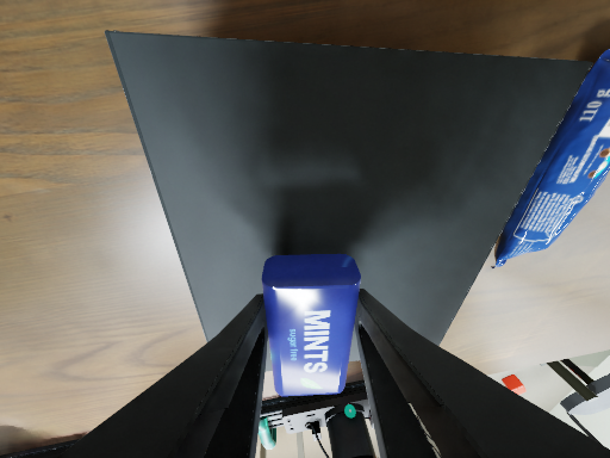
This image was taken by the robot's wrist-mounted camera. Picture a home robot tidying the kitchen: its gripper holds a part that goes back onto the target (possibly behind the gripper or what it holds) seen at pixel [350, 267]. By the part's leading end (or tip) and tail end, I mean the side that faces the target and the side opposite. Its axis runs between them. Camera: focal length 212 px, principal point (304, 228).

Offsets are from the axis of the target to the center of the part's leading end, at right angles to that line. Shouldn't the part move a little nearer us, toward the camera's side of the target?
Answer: Yes

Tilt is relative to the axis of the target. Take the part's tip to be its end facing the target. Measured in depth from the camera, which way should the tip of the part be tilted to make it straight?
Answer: Toward the camera

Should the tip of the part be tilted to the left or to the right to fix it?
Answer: The tip should be tilted to the left.

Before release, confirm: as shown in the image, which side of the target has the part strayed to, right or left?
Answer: Left
